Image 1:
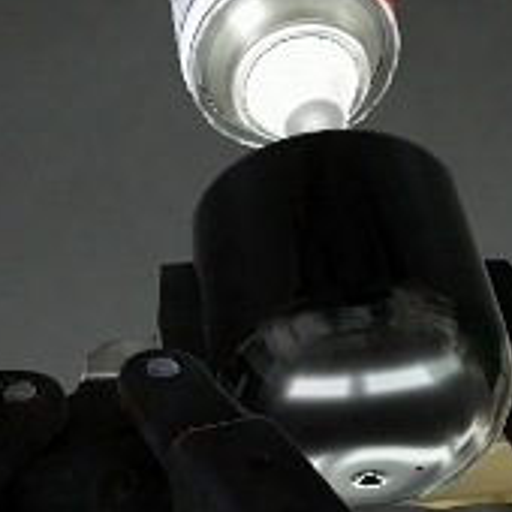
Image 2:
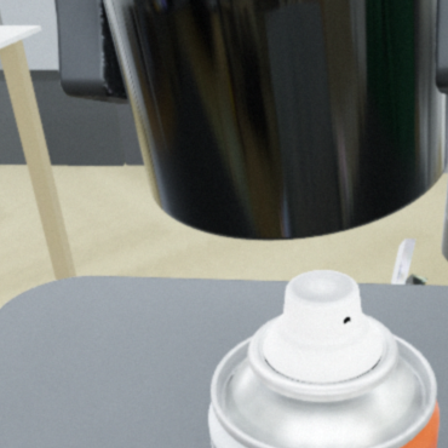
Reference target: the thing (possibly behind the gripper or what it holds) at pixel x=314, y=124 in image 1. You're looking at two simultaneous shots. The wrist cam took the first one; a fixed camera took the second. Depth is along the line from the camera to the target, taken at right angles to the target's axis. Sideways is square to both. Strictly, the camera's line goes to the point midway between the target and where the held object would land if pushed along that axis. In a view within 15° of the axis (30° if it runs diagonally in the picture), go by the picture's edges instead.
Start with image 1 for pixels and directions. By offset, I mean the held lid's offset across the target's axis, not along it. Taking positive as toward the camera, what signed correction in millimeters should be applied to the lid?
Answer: +3.6 mm

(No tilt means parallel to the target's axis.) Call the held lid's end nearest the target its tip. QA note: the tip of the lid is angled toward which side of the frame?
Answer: Right

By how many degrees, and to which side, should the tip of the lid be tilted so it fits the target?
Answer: 5° to the left

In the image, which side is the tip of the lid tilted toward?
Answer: Right

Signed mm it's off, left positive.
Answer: 4.8 mm

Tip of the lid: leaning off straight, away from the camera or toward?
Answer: Toward
